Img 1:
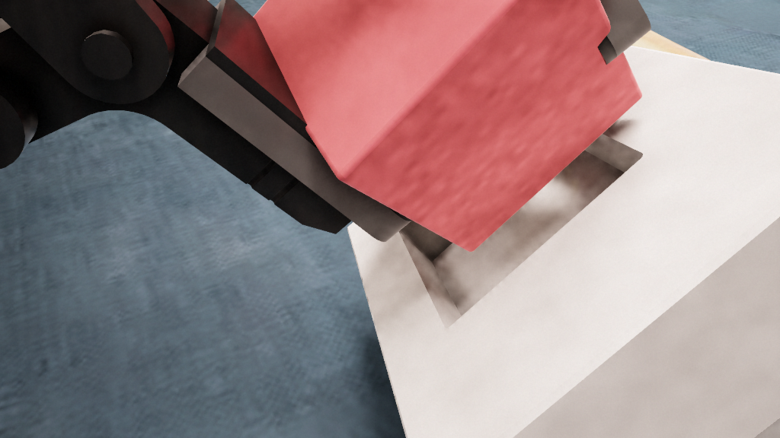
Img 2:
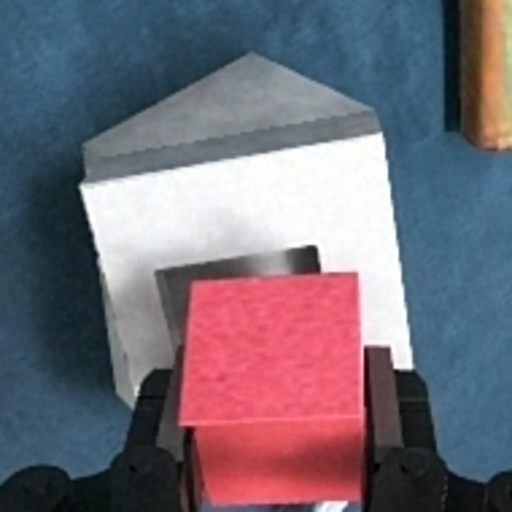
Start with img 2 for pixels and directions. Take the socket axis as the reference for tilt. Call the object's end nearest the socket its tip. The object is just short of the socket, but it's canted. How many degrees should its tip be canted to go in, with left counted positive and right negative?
-2.6°

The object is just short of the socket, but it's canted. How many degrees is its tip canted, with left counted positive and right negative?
+2.6°

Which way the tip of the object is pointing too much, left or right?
It points too much to the left.

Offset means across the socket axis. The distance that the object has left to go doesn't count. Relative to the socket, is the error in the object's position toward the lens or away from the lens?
Toward the lens

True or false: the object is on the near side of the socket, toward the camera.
True

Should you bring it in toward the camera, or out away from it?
Out away from it

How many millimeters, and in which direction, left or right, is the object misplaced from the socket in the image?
7.4 mm, right

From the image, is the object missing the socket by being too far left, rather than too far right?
No

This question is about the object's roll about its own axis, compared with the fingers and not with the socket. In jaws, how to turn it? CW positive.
+5.8°

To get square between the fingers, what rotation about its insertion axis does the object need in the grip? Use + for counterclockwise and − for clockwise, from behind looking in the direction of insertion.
-5.8°

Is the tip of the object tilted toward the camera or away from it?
toward

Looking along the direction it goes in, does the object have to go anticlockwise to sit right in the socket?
Yes

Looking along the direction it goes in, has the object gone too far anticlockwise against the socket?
No
